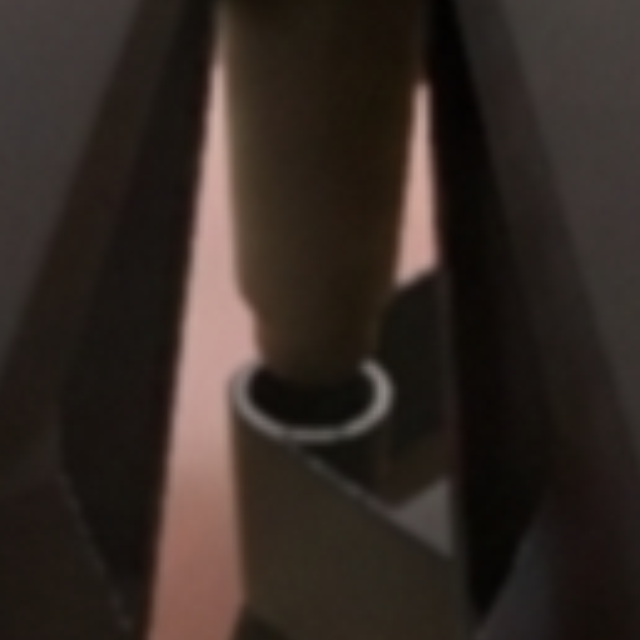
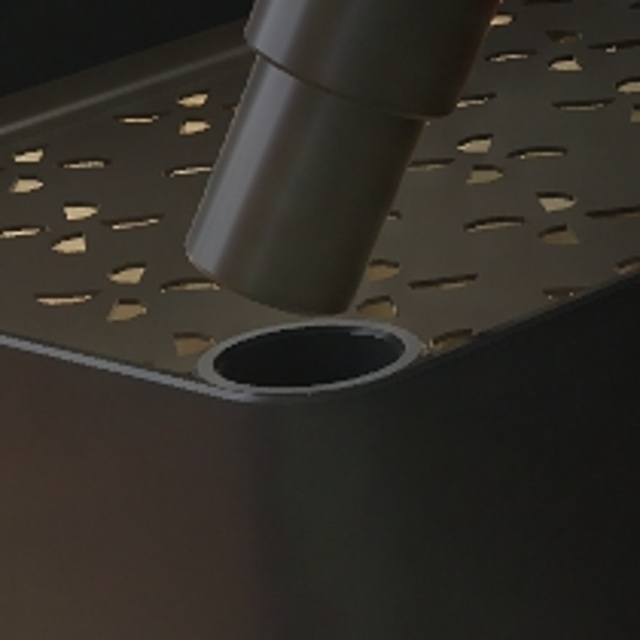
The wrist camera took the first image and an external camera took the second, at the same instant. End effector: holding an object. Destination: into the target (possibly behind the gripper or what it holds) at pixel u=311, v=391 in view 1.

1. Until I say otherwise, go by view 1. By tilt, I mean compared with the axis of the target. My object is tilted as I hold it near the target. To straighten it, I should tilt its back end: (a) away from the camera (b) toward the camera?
a
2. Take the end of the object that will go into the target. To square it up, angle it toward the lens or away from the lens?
Toward the lens
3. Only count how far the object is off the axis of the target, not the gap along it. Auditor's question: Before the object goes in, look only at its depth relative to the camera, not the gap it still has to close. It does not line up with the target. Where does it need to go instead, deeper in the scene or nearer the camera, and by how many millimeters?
Nearer the camera, 3 mm
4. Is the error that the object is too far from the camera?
Yes
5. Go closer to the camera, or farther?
Closer.
